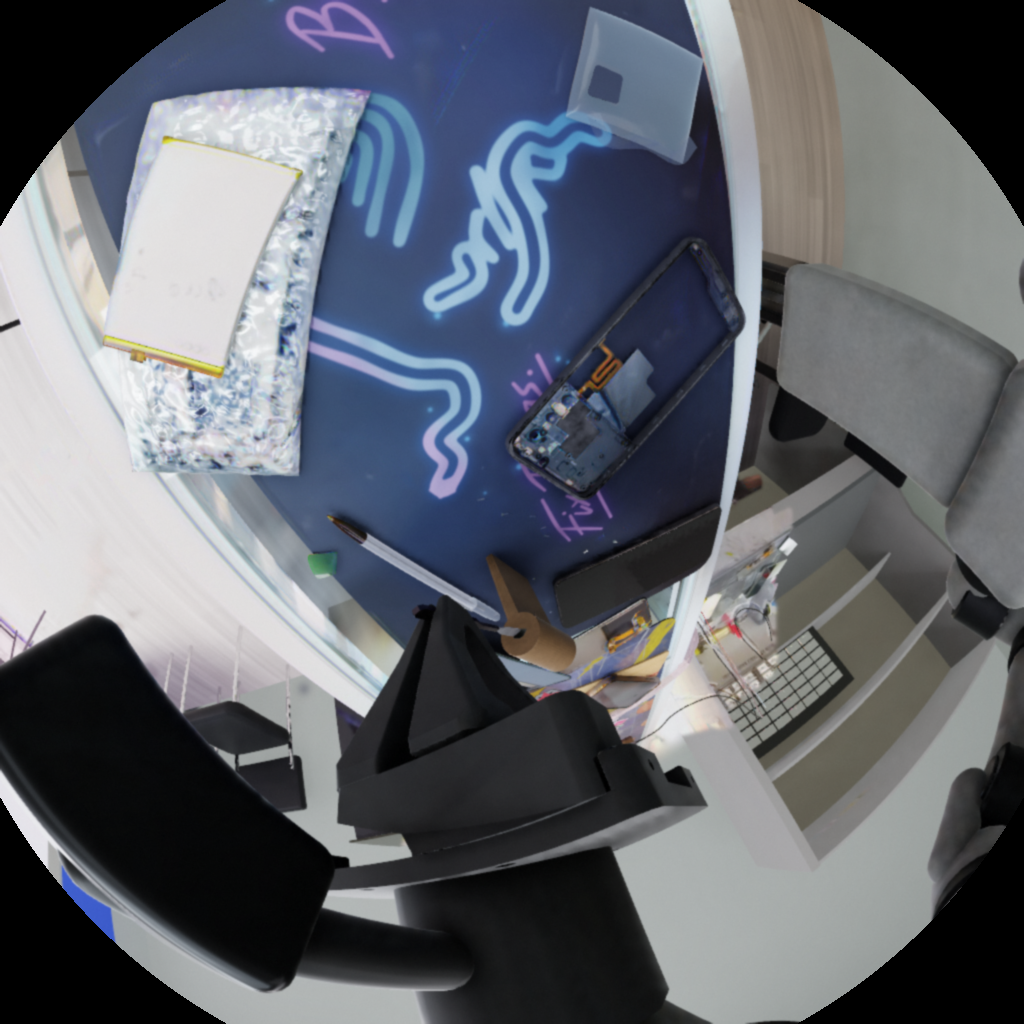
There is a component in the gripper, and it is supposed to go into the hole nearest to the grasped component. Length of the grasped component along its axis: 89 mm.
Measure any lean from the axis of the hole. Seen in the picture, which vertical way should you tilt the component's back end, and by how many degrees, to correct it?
Up, 6°
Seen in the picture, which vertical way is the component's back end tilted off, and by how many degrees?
Down, 6°
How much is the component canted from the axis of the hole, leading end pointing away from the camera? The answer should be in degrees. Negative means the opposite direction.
+15
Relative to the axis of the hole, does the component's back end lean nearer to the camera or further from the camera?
Nearer
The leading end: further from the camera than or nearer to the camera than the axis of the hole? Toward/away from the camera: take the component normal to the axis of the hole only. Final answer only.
Nearer
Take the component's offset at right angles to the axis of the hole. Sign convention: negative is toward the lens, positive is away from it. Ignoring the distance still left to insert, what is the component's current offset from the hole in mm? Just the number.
-5.7
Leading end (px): (517, 633)
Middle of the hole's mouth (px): (519, 633)
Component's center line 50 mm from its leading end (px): (471, 623)
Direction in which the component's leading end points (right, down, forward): [0.40, 0.35, 0.85]
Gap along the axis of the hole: 9.5 mm
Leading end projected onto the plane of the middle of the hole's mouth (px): (526, 637)
